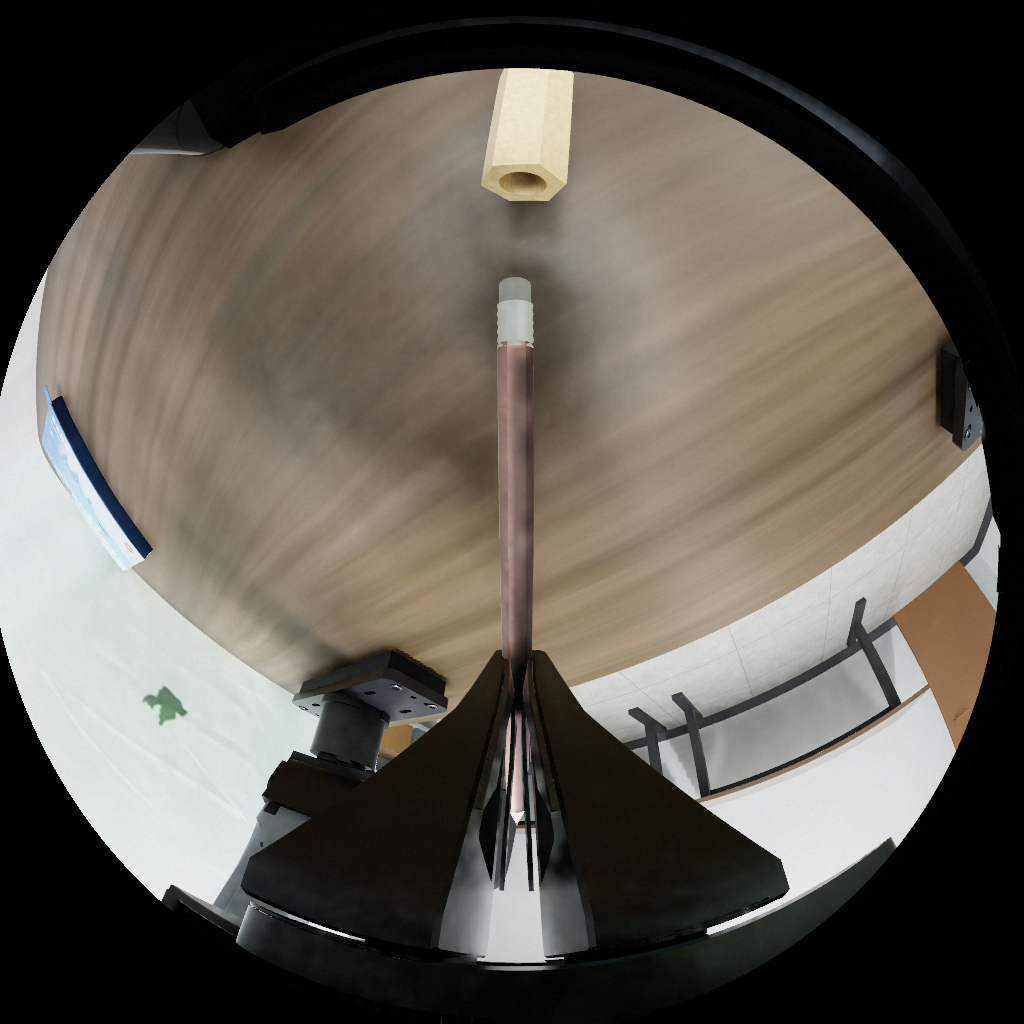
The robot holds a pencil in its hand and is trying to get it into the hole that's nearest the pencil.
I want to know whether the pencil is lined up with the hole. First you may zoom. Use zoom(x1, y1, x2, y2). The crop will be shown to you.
zoom(370, 150, 680, 460)
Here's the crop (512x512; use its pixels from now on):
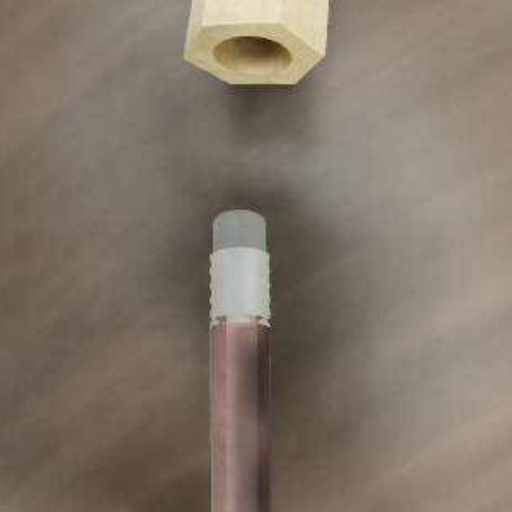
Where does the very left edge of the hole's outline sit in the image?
(212, 53)
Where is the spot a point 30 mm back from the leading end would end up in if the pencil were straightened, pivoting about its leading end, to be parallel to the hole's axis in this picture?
(218, 433)
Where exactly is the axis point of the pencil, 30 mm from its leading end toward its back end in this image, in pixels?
(241, 434)
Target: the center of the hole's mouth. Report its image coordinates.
(252, 56)
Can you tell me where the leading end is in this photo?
(239, 216)
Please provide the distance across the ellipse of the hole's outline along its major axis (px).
79 px
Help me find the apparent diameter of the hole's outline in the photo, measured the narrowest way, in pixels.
38 px
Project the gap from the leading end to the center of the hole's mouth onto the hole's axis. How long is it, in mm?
26.9 mm
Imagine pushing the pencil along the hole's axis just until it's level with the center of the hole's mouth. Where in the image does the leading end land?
(256, 56)
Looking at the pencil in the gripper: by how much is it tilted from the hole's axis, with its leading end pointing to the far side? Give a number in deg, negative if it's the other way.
5
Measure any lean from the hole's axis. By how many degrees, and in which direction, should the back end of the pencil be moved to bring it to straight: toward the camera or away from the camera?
5°, away from the camera
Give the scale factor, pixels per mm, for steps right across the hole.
7.2
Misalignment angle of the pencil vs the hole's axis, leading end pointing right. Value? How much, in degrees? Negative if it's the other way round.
-5
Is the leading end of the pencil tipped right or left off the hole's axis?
Left
